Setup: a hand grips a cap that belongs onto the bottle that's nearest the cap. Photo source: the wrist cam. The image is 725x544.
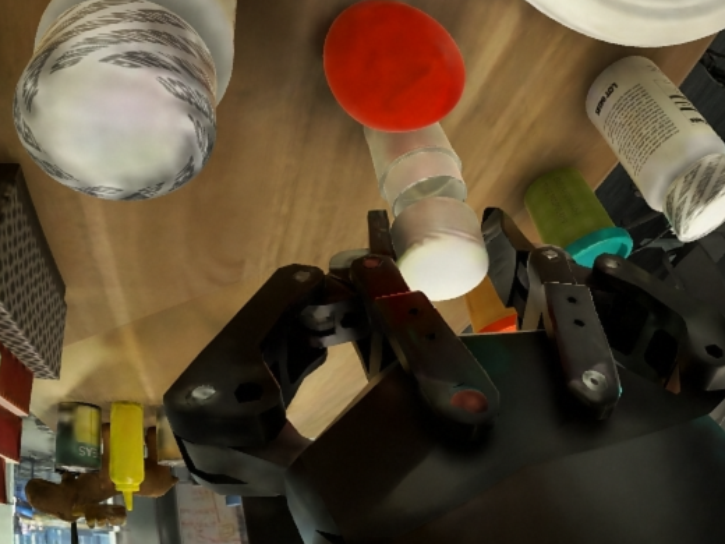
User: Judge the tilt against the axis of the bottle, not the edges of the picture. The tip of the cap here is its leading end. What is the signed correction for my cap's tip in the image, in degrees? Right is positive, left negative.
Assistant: -5°
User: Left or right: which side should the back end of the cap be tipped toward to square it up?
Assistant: Right
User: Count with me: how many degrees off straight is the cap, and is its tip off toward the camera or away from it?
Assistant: 12 degrees, away from the camera.
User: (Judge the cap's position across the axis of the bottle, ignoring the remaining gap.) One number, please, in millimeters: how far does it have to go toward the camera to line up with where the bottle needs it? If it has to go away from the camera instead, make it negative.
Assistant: +2.9 mm
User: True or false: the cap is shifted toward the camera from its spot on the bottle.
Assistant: False
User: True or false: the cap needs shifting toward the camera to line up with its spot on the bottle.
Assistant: True
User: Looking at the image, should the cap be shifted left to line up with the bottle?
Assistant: No
